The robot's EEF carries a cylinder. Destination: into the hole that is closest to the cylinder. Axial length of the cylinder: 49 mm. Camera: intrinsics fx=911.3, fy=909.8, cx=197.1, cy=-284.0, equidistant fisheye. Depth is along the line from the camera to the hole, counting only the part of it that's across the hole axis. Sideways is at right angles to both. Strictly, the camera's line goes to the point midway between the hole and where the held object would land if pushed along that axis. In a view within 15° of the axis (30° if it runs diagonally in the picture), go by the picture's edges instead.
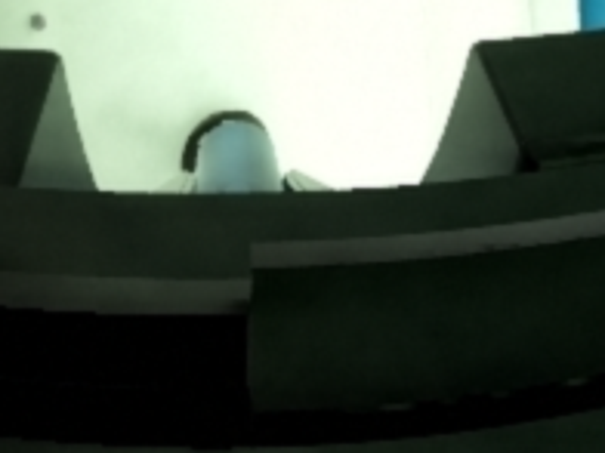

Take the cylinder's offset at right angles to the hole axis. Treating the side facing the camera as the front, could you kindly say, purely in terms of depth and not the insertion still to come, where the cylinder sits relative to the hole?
In front of it
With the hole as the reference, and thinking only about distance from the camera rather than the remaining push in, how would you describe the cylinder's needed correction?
Further from the camera
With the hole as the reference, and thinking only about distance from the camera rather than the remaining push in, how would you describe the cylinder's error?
Closer to the camera than the target
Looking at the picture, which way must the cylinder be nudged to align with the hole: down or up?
Down
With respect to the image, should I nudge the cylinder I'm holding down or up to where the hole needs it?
down
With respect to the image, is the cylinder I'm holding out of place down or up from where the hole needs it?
up
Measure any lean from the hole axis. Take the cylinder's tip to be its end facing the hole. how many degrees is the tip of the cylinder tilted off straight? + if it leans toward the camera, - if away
-24°
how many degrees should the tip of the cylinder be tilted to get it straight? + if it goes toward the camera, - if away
+24°
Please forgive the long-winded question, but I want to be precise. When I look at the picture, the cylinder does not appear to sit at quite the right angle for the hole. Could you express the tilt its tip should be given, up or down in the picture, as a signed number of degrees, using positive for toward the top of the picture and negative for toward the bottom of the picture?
-14°
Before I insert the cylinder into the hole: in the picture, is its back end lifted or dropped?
Dropped
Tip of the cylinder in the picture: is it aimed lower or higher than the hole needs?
higher
